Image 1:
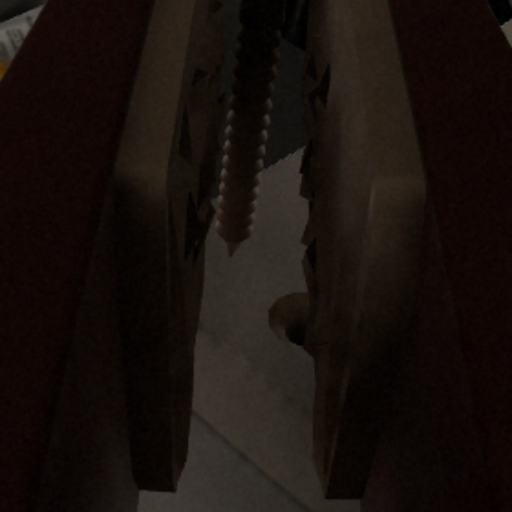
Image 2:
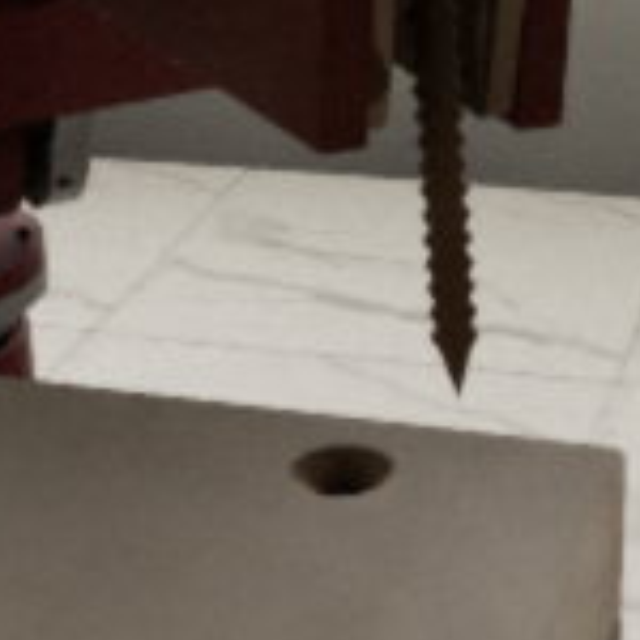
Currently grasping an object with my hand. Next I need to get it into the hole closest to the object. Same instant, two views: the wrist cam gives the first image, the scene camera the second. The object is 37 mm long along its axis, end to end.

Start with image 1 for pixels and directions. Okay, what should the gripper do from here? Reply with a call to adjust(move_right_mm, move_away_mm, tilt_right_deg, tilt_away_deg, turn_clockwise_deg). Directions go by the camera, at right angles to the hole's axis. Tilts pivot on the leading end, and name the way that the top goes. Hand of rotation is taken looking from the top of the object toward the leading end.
adjust(8.5, -2.0, -1, 7, 0)
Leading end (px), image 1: [230, 258]
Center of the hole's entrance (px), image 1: [306, 319]
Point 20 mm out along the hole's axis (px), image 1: [338, 170]
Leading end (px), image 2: [458, 398]
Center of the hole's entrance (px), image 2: [342, 470]
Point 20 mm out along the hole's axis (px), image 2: [331, 215]
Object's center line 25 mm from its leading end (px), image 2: [434, 59]
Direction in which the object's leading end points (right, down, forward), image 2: [0.08, 0.93, 0.35]
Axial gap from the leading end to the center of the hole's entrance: 5.1 mm
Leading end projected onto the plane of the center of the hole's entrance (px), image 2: [459, 460]
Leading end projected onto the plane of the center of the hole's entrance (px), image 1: [225, 292]
